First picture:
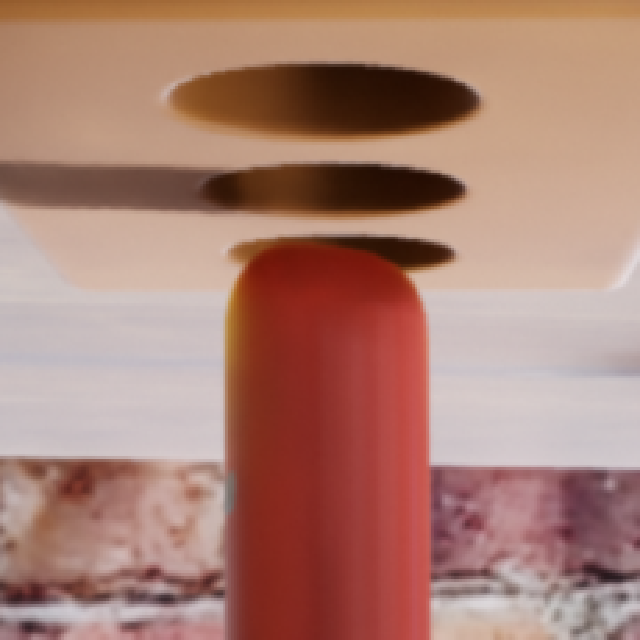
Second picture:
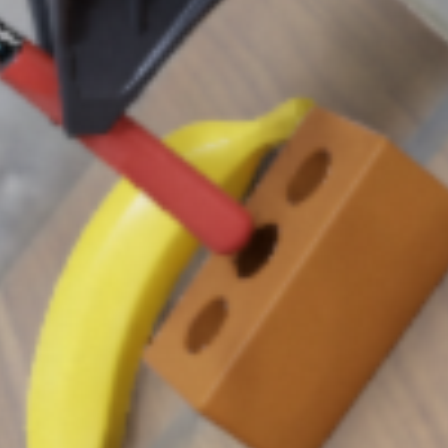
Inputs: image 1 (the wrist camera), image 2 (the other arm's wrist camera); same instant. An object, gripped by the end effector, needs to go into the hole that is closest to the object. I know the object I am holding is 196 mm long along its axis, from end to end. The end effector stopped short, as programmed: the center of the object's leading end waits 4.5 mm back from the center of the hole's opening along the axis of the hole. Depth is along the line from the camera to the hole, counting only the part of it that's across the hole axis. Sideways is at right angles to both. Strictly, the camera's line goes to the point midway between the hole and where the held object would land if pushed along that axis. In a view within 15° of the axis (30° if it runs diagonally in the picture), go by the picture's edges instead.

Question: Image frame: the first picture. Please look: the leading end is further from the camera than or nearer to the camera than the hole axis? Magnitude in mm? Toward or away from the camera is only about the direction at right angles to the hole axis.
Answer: 0.4 mm further
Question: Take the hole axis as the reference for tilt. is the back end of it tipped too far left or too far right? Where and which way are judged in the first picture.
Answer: left
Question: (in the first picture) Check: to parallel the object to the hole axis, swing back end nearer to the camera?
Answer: no
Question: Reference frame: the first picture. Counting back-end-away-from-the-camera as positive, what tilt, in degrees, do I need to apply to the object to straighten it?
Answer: 5 degrees
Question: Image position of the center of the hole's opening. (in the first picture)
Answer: (332, 190)
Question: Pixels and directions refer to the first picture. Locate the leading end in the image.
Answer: (326, 251)
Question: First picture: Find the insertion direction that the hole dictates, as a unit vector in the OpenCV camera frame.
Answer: [0.01, -0.93, 0.36]
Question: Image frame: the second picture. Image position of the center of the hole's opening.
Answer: (257, 250)
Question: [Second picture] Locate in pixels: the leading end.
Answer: (243, 242)
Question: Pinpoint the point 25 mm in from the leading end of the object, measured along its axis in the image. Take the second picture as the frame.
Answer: (179, 187)
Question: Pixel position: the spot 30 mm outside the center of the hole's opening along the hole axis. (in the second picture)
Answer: (177, 193)
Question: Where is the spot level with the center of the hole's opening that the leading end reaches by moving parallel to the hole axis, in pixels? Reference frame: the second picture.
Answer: (255, 251)
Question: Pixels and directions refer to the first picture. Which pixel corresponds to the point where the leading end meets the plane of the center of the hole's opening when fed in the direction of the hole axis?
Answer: (326, 191)
